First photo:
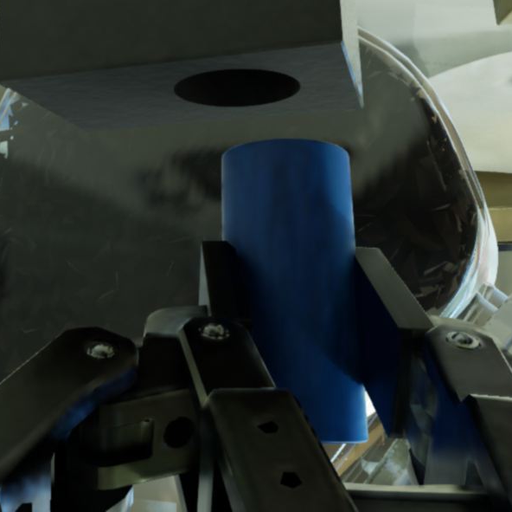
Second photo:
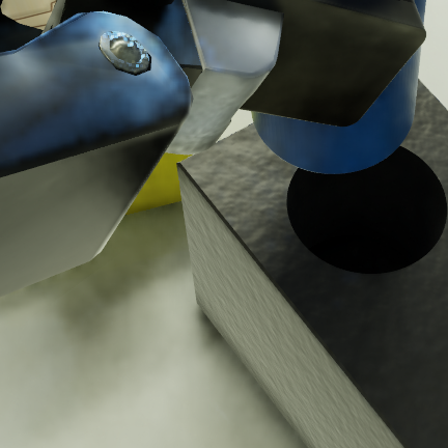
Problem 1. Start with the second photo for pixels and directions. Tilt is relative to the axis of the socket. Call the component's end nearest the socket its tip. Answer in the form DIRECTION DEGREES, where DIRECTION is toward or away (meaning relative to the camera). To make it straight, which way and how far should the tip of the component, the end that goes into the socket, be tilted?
toward 2.7
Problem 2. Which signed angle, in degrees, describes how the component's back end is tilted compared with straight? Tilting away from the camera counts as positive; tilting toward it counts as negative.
-2.7°
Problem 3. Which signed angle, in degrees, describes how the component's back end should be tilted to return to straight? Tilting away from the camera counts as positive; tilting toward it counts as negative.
+2.7°
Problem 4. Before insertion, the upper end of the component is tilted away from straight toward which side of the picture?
Left
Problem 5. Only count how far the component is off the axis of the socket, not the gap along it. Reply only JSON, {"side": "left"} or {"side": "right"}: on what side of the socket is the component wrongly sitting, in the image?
{"side": "left"}
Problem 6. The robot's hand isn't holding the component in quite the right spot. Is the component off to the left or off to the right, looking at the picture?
It's off to the left.
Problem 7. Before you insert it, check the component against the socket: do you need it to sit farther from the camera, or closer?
Closer
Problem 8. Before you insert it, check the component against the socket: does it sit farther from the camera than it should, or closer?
Farther
